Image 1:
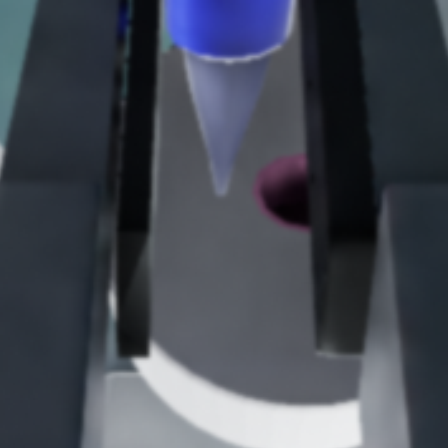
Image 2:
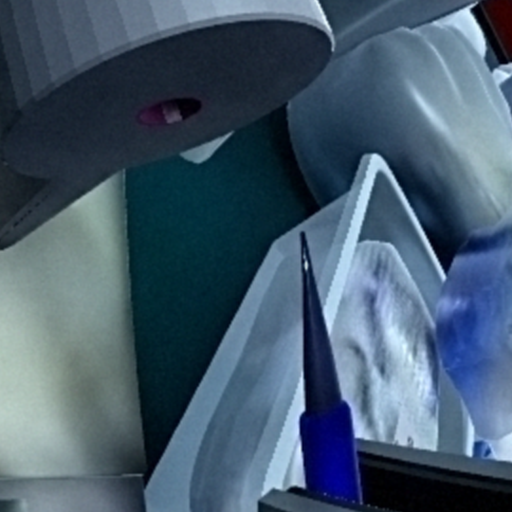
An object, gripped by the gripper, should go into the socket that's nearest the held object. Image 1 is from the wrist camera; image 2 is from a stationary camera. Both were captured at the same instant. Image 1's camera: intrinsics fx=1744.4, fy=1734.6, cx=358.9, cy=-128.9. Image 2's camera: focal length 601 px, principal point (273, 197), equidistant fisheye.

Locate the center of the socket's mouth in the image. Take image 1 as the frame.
(307, 192)

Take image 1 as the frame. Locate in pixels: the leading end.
(220, 194)

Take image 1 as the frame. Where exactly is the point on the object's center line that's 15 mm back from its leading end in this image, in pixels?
(225, 104)

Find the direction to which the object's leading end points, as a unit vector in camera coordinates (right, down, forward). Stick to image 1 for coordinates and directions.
[-0.09, 0.68, 0.72]

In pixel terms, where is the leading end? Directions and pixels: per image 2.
(302, 231)

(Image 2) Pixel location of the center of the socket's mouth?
(172, 111)

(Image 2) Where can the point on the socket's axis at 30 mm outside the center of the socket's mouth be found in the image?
(249, 324)

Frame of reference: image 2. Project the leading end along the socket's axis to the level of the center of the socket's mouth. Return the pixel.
(249, 93)

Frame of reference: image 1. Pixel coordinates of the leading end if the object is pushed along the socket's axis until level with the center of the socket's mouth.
(221, 255)

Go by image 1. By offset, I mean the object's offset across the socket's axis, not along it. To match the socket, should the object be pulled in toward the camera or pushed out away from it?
Pushed out

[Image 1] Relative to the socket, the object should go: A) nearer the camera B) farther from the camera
B

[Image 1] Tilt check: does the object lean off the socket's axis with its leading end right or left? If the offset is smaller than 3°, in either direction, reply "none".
none

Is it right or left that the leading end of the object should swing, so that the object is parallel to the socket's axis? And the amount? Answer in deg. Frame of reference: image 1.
1° right

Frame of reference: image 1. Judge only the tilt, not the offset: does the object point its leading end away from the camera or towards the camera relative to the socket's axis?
towards

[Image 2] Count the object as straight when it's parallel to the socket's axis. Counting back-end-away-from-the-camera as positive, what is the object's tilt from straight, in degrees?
6 degrees

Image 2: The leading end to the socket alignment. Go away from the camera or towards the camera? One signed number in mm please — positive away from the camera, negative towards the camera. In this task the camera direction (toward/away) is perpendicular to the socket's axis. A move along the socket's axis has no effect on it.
-4
